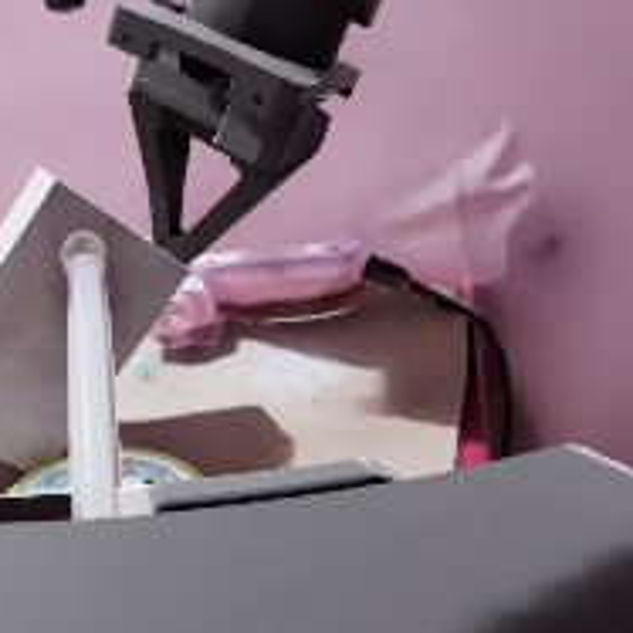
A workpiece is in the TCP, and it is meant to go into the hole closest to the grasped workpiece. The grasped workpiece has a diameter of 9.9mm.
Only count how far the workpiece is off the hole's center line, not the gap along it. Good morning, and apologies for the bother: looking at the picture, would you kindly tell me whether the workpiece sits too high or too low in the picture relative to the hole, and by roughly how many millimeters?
Too low, by 3.9 mm
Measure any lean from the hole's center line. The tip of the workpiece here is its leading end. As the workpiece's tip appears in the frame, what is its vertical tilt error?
Tip tilted up
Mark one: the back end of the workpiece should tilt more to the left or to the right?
right
